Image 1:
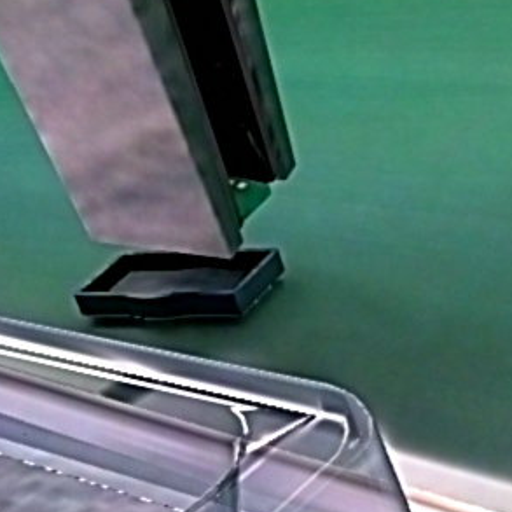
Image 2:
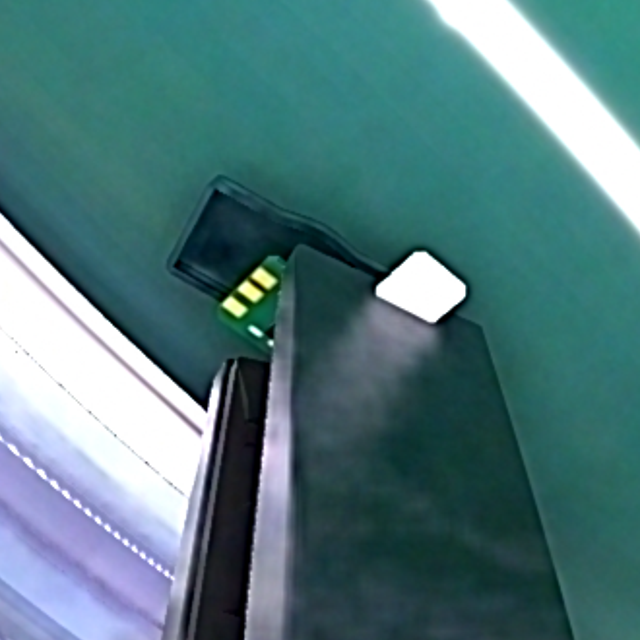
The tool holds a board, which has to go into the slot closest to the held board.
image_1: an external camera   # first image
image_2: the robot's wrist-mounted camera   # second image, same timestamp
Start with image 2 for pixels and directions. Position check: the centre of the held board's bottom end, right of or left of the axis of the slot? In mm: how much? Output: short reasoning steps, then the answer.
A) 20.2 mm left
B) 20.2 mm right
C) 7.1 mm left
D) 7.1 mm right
Leading end at (335, 350), slot at (291, 283)
Gap along the axis ≈ 13.8 mm
Pushed straight in, it lands at (339, 309)
Its miss has a component of 52.1 px right
Scale that way ≈ 7.32 px/mm
Offset = 52.1 / 7.32 = 7.1 mm
Answer: D
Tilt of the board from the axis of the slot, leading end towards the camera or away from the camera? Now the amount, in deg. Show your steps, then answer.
If it were straight, the board would be seen about 24° from end-on
It's seen about 38° from end-on
Its rear end leans 38 - 24 = 14° away from the camera, so its leading end points towards the camera
Answer: Towards, 14 deg
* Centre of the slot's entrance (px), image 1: (175, 272)
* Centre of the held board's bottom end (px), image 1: (186, 195)
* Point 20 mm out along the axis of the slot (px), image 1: (135, 162)
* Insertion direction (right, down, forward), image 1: [0.22, 0.88, 0.42]
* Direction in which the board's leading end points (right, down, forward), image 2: [0.09, -0.45, 0.89]
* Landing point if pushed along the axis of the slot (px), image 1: (212, 271)
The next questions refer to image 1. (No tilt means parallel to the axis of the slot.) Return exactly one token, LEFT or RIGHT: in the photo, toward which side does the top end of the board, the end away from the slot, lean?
LEFT
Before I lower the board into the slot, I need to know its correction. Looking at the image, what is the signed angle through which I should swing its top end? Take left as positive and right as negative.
-4°
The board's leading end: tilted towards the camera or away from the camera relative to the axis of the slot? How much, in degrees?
Away, 13 deg
